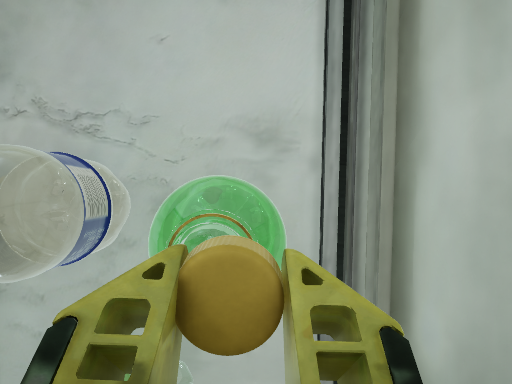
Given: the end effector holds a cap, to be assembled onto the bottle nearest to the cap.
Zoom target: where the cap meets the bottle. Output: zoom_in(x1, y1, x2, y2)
zoom_in(120, 184, 320, 384)
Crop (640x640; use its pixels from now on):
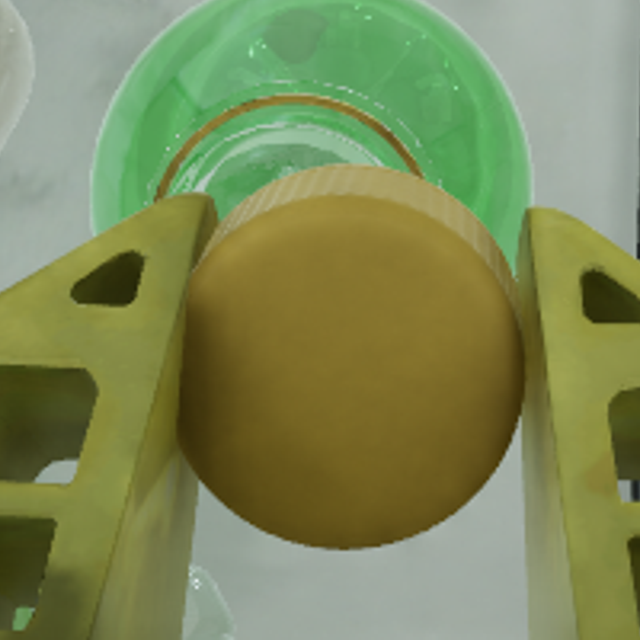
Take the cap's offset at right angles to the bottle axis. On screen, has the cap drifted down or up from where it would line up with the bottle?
Down
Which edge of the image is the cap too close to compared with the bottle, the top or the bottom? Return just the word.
bottom
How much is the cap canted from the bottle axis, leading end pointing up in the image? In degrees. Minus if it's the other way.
5
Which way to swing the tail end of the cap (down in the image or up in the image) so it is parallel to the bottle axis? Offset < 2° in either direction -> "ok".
Up
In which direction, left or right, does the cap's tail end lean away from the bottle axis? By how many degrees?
Left, 2°
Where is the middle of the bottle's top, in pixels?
(285,256)
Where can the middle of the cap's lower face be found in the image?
(351,332)
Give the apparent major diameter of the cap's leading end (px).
343 px
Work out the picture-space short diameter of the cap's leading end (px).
332 px
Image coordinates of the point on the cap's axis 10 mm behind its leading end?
(344,368)
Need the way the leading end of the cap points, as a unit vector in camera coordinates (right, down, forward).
[0.00, -0.09, 1.00]
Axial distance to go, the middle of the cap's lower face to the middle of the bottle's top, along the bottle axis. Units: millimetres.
Hard to tell from nearly end-on: about 9 to 25 mm. A look from the side would settle it.
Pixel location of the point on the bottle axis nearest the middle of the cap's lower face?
(276,276)
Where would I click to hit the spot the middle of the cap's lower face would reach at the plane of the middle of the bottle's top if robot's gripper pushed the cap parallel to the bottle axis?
(354,306)
